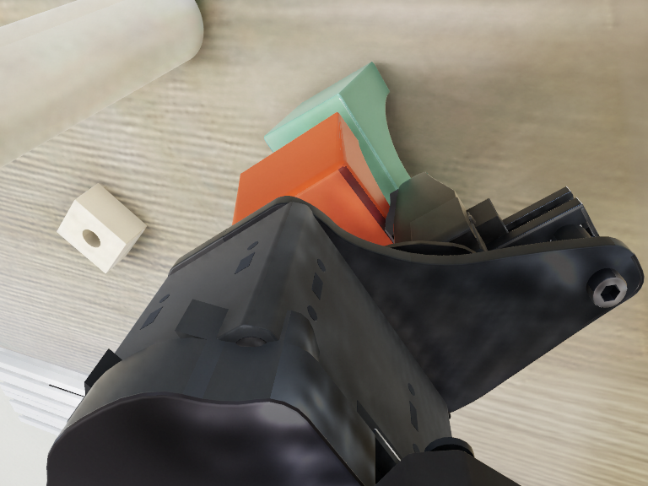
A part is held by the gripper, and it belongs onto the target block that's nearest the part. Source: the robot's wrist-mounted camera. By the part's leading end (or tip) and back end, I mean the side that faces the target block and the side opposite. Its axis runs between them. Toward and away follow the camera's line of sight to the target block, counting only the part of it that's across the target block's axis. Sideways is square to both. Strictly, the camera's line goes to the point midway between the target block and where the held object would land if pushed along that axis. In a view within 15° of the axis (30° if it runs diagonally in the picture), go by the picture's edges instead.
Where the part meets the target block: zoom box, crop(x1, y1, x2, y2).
crop(170, 10, 500, 340)
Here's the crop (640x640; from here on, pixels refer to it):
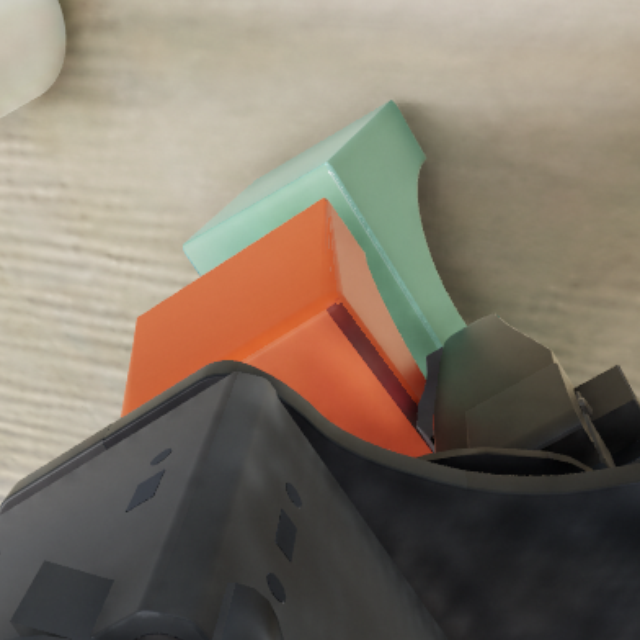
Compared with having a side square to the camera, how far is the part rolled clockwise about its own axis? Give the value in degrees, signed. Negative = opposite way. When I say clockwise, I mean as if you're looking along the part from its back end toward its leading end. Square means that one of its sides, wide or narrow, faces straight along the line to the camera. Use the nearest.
-25
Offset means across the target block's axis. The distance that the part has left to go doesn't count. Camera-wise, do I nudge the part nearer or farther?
farther
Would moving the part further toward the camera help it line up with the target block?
No
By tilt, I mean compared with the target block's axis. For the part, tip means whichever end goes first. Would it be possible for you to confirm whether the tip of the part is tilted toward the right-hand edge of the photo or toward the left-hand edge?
It is tilted toward the left-hand edge.
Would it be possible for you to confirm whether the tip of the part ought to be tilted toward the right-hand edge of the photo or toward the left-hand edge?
It ought to be tilted toward the right-hand edge.
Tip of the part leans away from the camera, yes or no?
Yes
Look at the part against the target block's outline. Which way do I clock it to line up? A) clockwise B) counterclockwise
B
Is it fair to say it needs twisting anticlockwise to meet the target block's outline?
Yes
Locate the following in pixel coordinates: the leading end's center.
(347, 411)
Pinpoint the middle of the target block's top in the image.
(354, 370)
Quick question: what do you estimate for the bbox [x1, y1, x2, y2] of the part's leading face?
[135, 193, 534, 582]
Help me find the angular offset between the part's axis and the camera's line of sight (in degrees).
33
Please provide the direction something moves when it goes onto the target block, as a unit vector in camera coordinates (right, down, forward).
[0.39, -0.56, 0.74]
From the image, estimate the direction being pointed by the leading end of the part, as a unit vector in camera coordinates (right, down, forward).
[-0.04, -0.57, 0.82]
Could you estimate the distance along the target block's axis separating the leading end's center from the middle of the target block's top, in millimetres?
12.1
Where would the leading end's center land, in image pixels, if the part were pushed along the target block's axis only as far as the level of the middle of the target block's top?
(375, 369)
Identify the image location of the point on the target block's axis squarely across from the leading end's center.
(326, 411)
